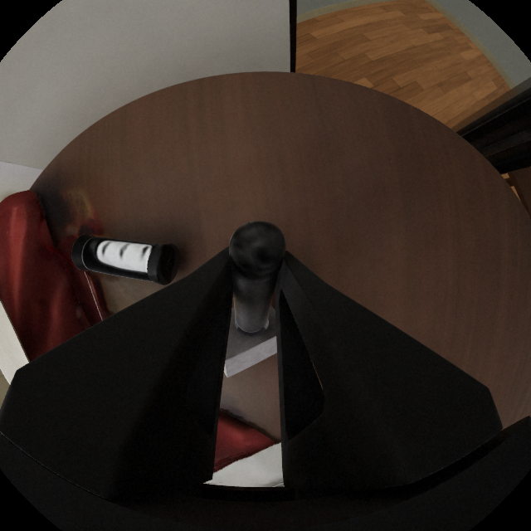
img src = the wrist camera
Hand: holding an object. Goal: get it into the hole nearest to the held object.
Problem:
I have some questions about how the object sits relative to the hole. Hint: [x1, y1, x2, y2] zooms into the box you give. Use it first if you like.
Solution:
[170, 180, 360, 370]
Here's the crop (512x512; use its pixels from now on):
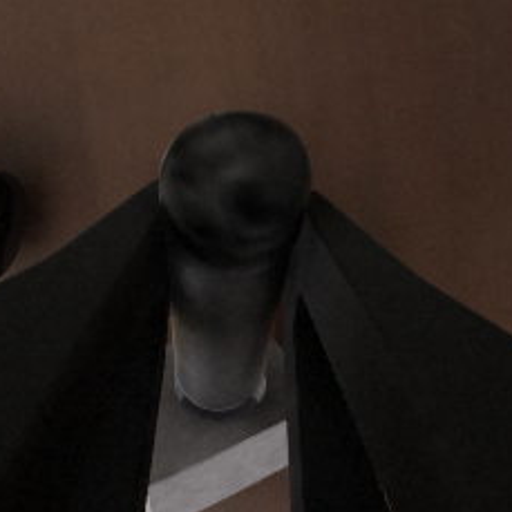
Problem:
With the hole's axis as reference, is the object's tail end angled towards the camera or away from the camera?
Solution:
Towards
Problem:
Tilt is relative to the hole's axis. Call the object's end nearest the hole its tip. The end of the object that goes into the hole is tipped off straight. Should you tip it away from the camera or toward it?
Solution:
toward
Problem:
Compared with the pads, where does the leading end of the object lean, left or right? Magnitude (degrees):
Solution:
0°
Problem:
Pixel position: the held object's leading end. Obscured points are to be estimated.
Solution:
(217, 378)
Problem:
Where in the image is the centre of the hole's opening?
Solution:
(220, 382)
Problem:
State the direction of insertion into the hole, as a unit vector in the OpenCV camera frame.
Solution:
[-0.08, 0.77, 0.64]
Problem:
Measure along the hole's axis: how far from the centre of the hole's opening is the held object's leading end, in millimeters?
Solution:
1.5 mm
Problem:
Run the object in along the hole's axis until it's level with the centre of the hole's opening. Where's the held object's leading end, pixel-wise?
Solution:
(217, 382)
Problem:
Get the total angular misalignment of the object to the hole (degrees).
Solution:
13°
